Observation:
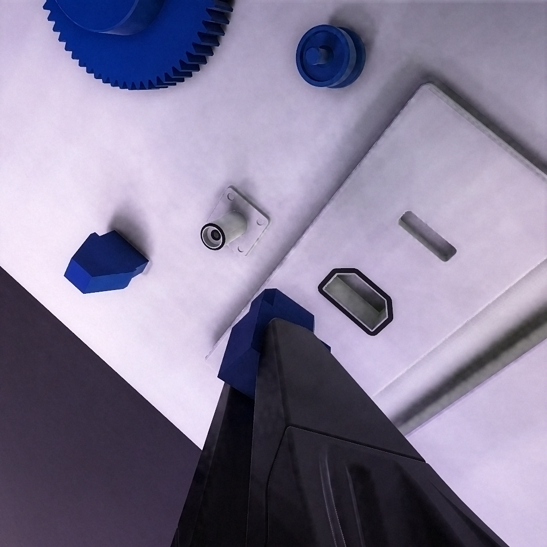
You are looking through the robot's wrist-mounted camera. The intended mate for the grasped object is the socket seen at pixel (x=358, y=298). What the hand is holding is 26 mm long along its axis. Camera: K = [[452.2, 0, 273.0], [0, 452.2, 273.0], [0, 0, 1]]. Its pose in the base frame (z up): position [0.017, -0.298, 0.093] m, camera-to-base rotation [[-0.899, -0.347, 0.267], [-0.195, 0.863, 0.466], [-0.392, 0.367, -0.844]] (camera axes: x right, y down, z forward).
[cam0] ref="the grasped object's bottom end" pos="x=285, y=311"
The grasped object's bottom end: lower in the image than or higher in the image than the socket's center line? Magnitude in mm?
3.9 mm higher
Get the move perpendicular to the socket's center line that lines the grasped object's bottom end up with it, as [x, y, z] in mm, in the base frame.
[-14.6, 0.8, 0.0]
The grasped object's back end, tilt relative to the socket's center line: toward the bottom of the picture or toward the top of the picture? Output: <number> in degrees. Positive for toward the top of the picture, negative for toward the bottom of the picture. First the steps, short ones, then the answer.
Leading end at x=285, y=311
10 mm back along its center line: x=281, y=336
If it were straight, that would be at x=270, y=329
The difference has a component of 6.5 px toward the bottom of the picture
At about 3.6 px/mm, that's 6.5 / 3.6 = 1.8 mm
Its back end leans asin(1.8 / 10) = 10° that way, so its leading end points toward the top of the picture
Answer: -10
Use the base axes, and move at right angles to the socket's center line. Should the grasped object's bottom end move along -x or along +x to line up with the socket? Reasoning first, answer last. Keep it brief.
Move right ≈ 14.1 mm, along [-0.98, -0.21, 0.00]
Move toward the bottom of the picture ≈ 3.9 mm, along [-0.21, 0.98, 0.00]
x: 14.1 × -0.98 + 3.9 × -0.21 = -14.6 mm
Answer: -x
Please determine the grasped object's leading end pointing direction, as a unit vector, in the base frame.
[0.30, -0.12, -0.95]
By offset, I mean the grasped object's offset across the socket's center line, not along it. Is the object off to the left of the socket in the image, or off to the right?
It's off to the left.
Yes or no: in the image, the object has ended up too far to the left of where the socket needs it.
Yes
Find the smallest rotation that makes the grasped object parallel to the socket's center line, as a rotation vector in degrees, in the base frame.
[7, 18, 0]
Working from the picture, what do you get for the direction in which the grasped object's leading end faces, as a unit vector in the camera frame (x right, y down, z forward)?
[0.12, -0.55, 0.82]
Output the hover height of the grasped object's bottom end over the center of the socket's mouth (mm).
22.1
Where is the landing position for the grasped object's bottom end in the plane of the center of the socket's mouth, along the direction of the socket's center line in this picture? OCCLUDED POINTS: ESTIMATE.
x=313, y=278
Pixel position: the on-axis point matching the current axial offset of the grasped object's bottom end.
x=337, y=335
